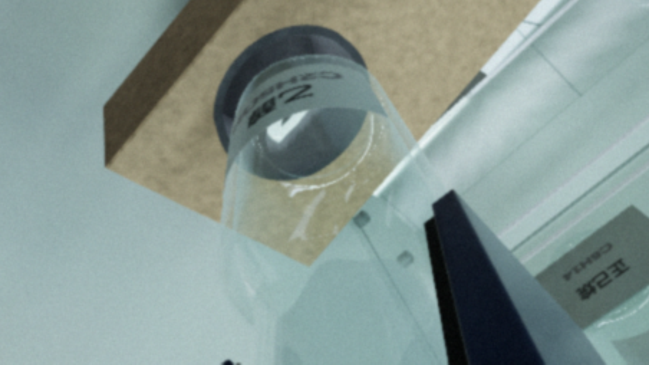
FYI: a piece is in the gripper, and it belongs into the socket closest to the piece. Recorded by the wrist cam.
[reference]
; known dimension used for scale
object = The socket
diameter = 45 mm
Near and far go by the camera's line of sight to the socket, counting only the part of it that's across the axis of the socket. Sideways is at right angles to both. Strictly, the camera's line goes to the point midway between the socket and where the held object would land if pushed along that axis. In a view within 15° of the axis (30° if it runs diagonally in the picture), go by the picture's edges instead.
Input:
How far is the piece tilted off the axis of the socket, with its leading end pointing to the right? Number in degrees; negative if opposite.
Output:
14
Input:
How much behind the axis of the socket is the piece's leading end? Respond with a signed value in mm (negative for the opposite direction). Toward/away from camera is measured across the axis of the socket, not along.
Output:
1
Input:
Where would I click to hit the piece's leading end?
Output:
(312, 125)
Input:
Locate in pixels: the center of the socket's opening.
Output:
(297, 108)
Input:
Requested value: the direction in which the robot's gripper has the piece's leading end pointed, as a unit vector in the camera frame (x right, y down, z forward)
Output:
[-0.10, -0.43, 0.90]
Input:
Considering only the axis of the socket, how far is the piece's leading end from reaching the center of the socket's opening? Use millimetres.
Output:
11 mm
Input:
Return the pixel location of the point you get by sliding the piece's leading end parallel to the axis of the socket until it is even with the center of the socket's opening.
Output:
(298, 110)
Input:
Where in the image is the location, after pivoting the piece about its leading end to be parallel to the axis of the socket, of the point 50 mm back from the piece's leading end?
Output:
(417, 238)
